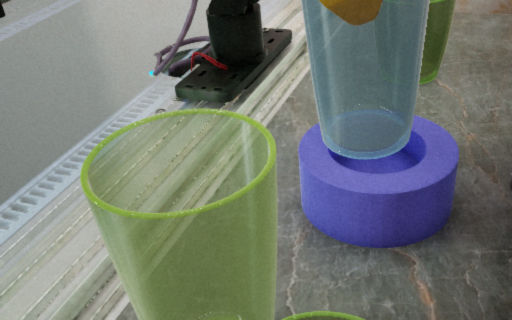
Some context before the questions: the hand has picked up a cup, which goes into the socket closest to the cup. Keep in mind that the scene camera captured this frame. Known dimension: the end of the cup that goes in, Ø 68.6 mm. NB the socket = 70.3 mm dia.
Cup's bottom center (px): [365, 134]
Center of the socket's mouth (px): [376, 146]
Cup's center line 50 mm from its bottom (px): [365, 74]
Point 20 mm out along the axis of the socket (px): [377, 122]
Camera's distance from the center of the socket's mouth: 40.6 cm
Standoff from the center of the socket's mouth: 3.7 mm
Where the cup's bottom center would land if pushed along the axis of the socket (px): [365, 138]

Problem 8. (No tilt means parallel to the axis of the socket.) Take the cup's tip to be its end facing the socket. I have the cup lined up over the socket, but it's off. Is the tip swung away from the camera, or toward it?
Away from the camera.

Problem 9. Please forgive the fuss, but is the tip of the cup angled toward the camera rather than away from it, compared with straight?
No

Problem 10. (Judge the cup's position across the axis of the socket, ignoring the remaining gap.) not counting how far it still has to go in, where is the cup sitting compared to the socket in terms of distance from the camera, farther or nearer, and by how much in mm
farther, 9.8 mm

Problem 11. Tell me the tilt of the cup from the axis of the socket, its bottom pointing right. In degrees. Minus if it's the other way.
1
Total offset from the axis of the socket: 12.8 mm
